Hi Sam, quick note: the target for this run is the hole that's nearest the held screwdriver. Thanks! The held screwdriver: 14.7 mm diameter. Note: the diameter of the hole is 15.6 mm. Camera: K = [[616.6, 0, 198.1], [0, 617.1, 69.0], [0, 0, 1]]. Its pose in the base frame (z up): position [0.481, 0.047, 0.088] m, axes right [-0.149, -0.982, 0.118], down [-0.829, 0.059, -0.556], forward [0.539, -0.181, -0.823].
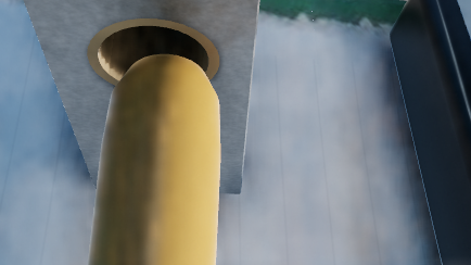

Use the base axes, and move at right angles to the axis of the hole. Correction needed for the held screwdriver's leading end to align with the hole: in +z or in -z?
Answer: -z

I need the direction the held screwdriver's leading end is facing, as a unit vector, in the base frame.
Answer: [0.97, -0.19, -0.14]

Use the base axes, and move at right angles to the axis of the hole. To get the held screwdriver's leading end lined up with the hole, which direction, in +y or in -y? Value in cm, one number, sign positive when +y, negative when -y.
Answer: +0.20

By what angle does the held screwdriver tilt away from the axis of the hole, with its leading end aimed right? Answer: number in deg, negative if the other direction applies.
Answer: +0.4

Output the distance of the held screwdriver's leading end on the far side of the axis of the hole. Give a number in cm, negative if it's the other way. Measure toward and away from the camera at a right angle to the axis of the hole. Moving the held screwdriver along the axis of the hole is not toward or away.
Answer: -0.07

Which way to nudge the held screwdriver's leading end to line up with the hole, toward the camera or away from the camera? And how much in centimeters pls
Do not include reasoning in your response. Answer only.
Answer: away, 0.07 cm

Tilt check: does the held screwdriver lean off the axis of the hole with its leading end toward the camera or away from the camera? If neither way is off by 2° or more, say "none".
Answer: away

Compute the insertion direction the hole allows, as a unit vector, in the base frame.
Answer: [0.98, -0.18, 0.00]

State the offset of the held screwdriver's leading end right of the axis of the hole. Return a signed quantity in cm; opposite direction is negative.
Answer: +0.21

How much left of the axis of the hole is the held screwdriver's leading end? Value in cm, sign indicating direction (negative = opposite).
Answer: -0.21

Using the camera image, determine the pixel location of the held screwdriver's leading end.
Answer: (167, 77)

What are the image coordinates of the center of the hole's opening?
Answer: (153, 60)

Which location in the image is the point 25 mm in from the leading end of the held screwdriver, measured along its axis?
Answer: (153, 246)

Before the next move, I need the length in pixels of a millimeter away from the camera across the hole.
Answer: 4.1

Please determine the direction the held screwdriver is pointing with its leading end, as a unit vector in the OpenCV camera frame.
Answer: [0.03, -0.74, 0.68]

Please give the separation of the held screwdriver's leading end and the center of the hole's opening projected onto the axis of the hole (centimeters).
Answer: 0.31 cm

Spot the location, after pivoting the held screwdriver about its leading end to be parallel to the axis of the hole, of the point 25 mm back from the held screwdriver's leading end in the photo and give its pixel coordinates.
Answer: (153, 258)

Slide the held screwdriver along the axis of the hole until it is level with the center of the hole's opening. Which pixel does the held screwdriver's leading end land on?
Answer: (168, 58)
